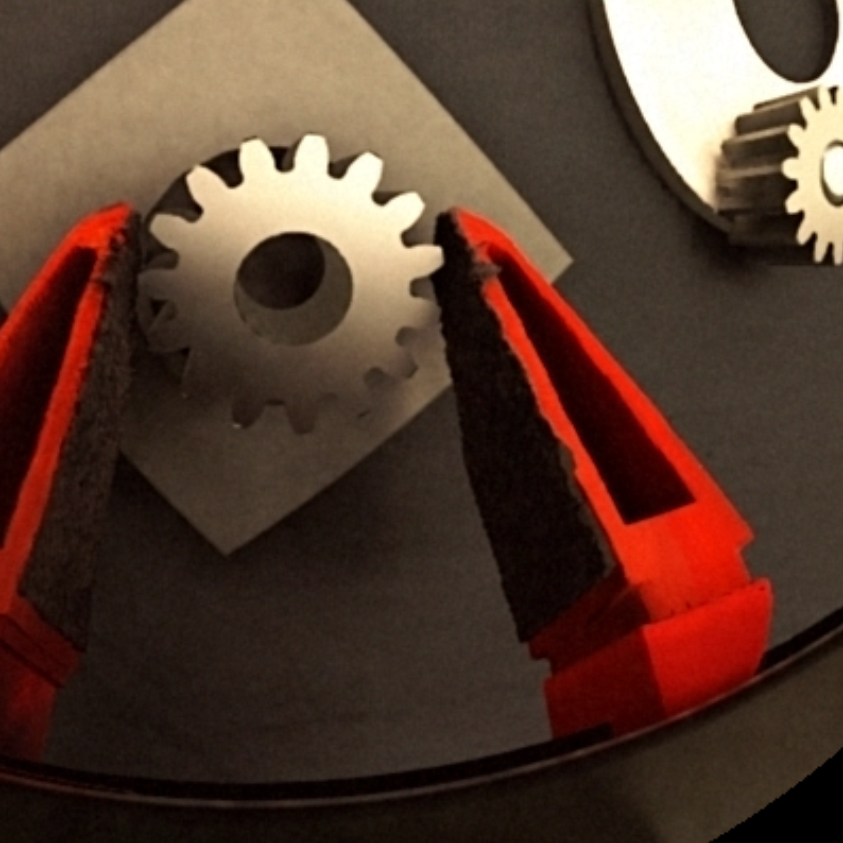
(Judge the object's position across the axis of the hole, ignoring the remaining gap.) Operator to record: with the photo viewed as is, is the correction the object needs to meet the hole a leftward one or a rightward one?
Leftward
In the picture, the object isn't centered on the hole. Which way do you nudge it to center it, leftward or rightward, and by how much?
Leftward, 2.5 mm
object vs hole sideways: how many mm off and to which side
2.5 mm, right
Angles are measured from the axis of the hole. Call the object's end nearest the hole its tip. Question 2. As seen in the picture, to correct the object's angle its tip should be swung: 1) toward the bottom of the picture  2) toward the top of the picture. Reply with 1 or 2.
1
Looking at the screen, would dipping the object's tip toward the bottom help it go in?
Yes
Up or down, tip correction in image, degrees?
Down 2°
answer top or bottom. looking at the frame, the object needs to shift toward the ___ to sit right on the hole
bottom
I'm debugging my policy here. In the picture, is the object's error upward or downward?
Upward
